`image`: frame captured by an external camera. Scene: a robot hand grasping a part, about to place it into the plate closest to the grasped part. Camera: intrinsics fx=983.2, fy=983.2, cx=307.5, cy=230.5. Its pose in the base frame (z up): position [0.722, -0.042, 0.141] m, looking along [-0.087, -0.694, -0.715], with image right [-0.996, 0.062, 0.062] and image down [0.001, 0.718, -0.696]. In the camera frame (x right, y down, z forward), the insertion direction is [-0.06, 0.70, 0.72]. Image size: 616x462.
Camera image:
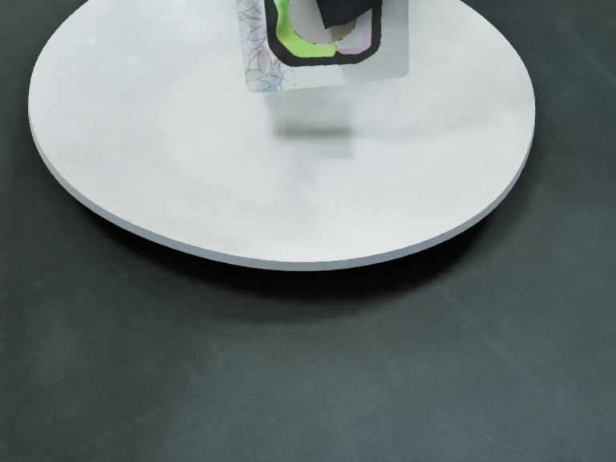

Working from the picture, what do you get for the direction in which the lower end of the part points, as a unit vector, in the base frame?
[-0.12, 0.16, -0.98]
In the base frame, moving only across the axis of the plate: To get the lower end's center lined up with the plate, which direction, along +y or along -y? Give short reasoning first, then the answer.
Move right ≈ -8.7 mm, along [-0.99, 0.10, 0.00]
Move to the far side ≈ 0.4 mm, along [-0.10, -0.99, 0.00]
y: -8.7 × 0.1 + 0.4 × -0.99 = -1.3 mm
=> -y
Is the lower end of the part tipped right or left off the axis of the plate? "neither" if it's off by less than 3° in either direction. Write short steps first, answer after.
Lower end at (323, 64)
10 mm back along its center line: (321, 26)
If it were straight, that would be at (326, 29)
The difference has a component of 5.8 px left
At about 4.29 px/mm, that's 5.8 / 4.29 = 1.4 mm
Its upper end leans asin(1.4 / 10) = 8° that way, so its lower end points right
=> Right
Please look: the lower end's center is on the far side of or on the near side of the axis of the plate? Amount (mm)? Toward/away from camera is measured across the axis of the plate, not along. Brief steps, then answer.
Lower end at (323, 64), plate at (286, 79)
Gap along the axis ≈ 5.3 mm
Pushed straight in, it lands at (322, 82)
Its miss has a component of 0.9 px to the near side
Scale that way ≈ 2.5 px/mm
Offset = 0.9 / 2.5 = 0.4 mm
=> Near side, 0.4 mm
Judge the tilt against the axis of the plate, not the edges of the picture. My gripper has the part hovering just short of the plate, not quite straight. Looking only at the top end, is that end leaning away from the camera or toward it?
Away from the camera.
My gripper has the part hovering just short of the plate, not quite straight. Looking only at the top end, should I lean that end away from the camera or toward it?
Toward the camera.
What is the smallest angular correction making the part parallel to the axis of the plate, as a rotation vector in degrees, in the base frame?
[-9, -7, 0]
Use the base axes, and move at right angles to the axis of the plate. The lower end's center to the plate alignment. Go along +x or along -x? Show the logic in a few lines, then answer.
Move right ≈ -8.7 mm, along [-0.99, 0.10, 0.00]
Move to the far side ≈ 0.4 mm, along [-0.10, -0.99, 0.00]
x: -8.7 × -0.99 + 0.4 × -0.1 = 8.6 mm
=> +x
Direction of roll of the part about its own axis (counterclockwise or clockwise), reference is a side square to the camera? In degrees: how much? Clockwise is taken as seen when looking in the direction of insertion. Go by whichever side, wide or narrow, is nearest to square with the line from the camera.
Counterclockwise, 4°
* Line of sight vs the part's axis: 62°
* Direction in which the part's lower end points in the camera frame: [0.07, 0.80, 0.60]
